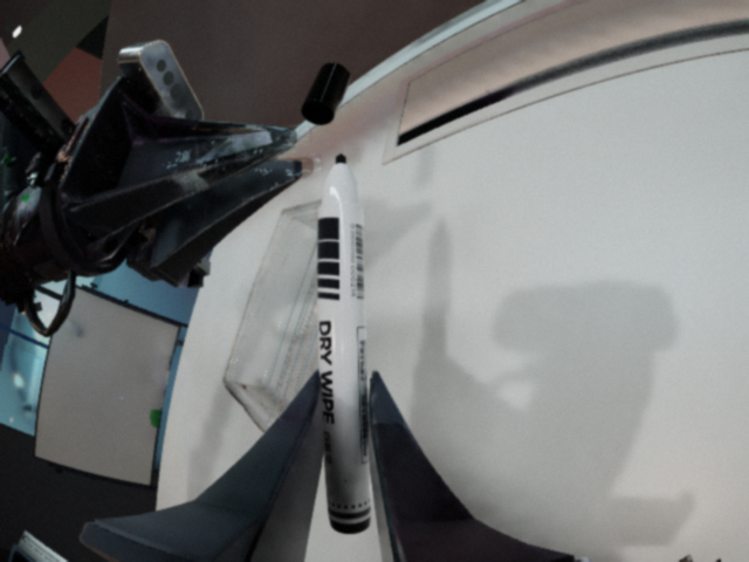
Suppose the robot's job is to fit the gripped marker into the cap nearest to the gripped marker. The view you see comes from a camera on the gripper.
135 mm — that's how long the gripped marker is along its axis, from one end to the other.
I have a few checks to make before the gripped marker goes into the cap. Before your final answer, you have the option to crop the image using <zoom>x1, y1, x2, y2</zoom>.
<zoom>250, 30, 460, 240</zoom>
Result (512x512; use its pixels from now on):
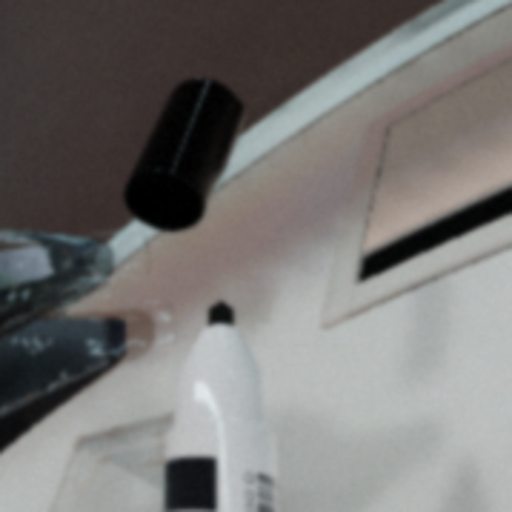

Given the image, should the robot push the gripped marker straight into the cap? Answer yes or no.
No. Swing the gripped marker's tail end 14° left and 7° closer to the camera, pivoting on its leading end. Move the gripped marker 14 mm left and 9 mm farther from the camera. Then slide it straight in.
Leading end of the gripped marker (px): [221, 300]
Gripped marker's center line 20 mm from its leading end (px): [220, 419]
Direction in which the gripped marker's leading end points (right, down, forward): [-0.03, -0.99, 0.16]
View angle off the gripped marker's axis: 58°
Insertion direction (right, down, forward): [0.16, -0.93, 0.34]
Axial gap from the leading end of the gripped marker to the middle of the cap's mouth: 26 mm
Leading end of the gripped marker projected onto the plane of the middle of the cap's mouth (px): [253, 193]
